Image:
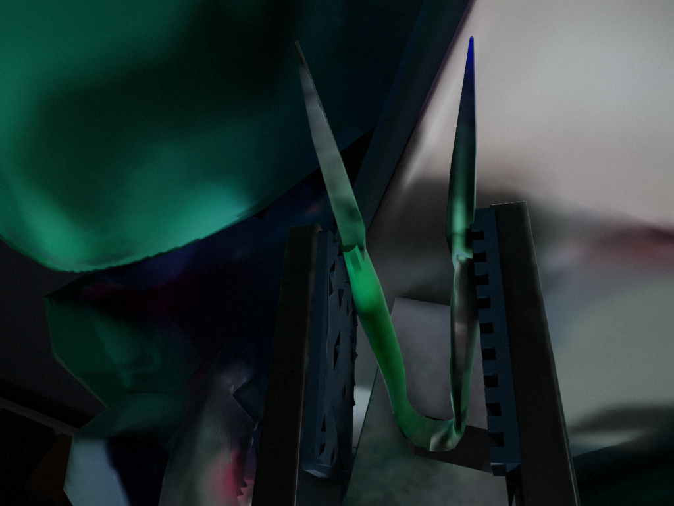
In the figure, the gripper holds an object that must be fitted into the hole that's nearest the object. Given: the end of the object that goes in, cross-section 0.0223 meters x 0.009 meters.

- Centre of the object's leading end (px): (433, 437)
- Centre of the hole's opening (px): (453, 442)
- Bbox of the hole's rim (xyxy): [407, 415, 500, 471]
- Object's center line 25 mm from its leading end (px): (427, 390)
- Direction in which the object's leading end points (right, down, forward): [0.19, 0.72, 0.67]
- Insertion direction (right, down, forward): [0.05, 0.73, 0.68]
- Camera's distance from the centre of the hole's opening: 16.1 cm
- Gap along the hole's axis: 1.9 mm
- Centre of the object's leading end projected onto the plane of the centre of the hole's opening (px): (433, 440)
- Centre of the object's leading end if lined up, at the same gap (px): (453, 439)
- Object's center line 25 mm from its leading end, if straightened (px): (441, 389)
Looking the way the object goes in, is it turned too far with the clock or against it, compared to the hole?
With it
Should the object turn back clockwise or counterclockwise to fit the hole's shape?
counterclockwise
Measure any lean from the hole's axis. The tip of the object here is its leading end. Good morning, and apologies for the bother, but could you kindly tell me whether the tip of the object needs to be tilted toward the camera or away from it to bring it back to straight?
Toward
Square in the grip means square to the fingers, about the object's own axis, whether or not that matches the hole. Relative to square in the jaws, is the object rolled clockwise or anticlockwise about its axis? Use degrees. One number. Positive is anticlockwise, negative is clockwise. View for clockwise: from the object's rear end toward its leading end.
-9
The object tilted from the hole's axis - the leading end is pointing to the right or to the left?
Right
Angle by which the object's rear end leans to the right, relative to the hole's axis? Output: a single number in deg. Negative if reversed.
-8
